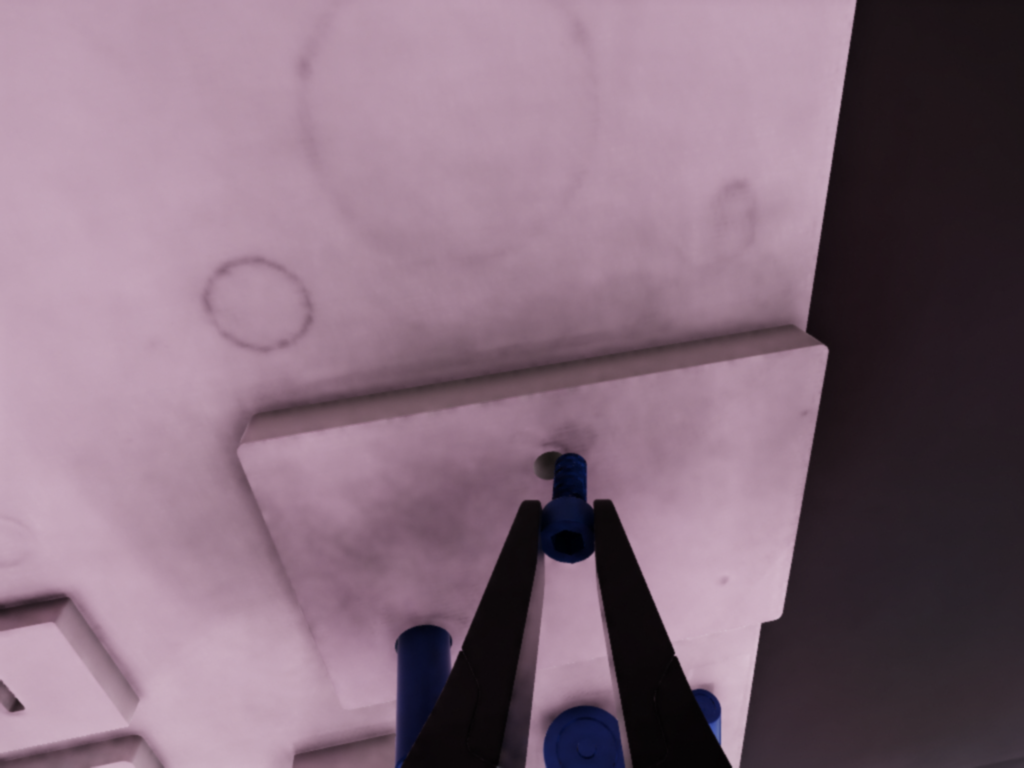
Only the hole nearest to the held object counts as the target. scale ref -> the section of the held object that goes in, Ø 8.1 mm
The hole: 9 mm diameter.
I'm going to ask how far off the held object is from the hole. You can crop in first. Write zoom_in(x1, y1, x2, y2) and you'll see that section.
zoom_in(500, 410, 650, 560)
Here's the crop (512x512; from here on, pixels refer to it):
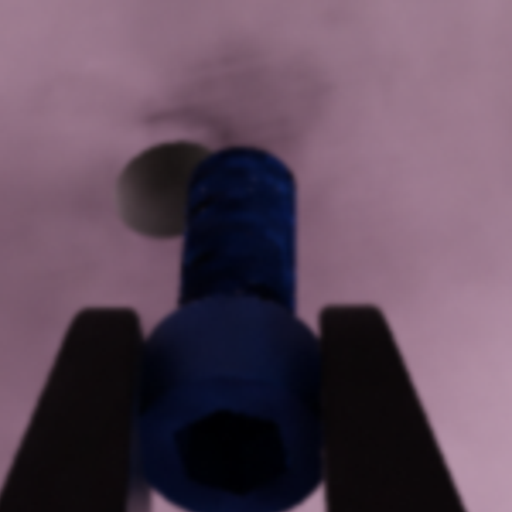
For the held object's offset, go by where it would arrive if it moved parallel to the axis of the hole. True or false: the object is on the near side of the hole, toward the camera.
True
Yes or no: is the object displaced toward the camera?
Yes
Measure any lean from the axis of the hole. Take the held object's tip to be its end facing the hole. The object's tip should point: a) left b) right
a
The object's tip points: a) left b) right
b
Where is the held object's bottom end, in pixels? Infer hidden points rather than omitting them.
[241, 186]
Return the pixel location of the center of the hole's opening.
[172, 191]
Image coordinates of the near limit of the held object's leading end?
[226, 143]
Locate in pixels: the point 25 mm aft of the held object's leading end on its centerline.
[232, 419]
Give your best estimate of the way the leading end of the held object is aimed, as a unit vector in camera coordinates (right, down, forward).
[0.11, -0.48, 0.87]
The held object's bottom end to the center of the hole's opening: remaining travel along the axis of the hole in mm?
3.6 mm
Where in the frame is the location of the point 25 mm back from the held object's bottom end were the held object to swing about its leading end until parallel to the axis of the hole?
[334, 413]
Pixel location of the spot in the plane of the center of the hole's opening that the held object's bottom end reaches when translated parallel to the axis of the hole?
[230, 159]
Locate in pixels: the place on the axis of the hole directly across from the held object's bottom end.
[182, 219]
